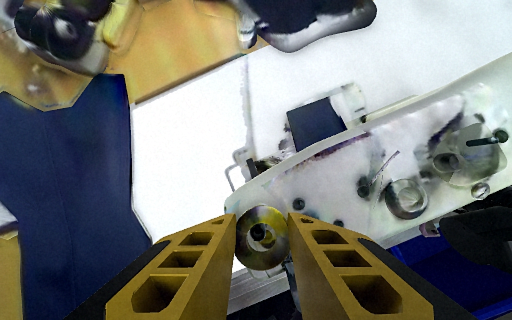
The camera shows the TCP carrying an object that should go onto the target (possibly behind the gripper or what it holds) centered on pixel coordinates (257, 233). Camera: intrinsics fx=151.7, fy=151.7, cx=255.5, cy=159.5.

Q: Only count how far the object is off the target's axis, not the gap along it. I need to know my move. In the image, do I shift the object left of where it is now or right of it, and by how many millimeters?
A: Left of it, 2.2 mm

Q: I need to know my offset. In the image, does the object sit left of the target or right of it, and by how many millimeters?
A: Right of it, 2.2 mm

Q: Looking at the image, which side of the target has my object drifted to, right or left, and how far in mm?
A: Right, 2.2 mm

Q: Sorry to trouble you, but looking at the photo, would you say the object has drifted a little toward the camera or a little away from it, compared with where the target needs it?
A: toward

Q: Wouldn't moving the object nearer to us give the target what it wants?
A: No

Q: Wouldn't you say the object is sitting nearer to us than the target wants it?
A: Yes
